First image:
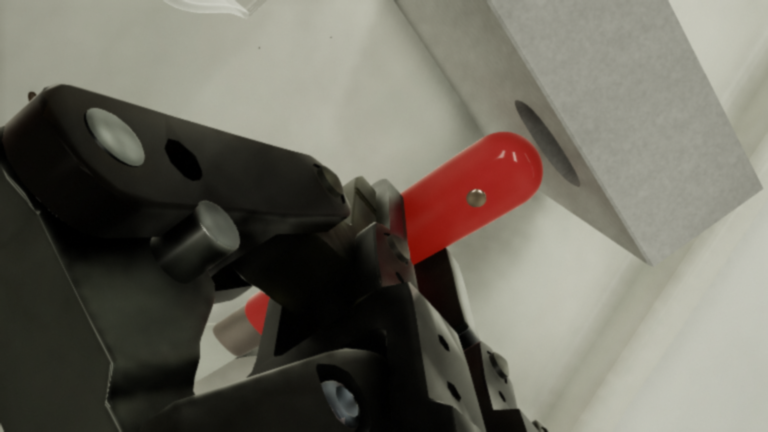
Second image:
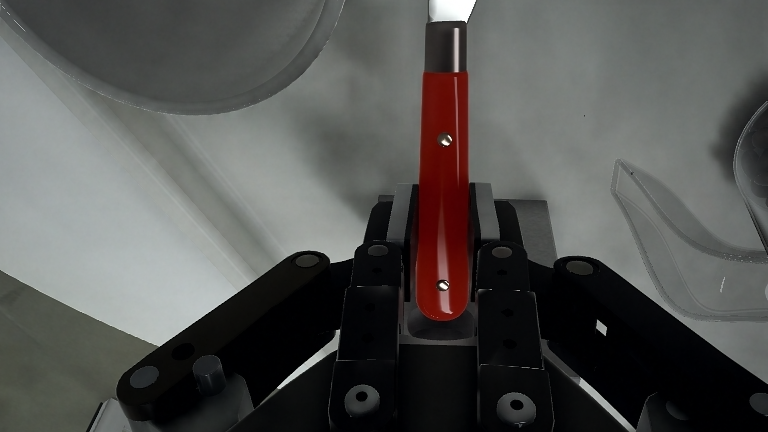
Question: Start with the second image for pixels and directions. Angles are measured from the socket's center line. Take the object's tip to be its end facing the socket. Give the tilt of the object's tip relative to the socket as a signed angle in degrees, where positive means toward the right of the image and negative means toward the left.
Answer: +2°

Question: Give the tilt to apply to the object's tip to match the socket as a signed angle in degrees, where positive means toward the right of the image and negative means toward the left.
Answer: -2°

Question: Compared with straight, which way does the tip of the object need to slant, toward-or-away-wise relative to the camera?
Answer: Away from the camera
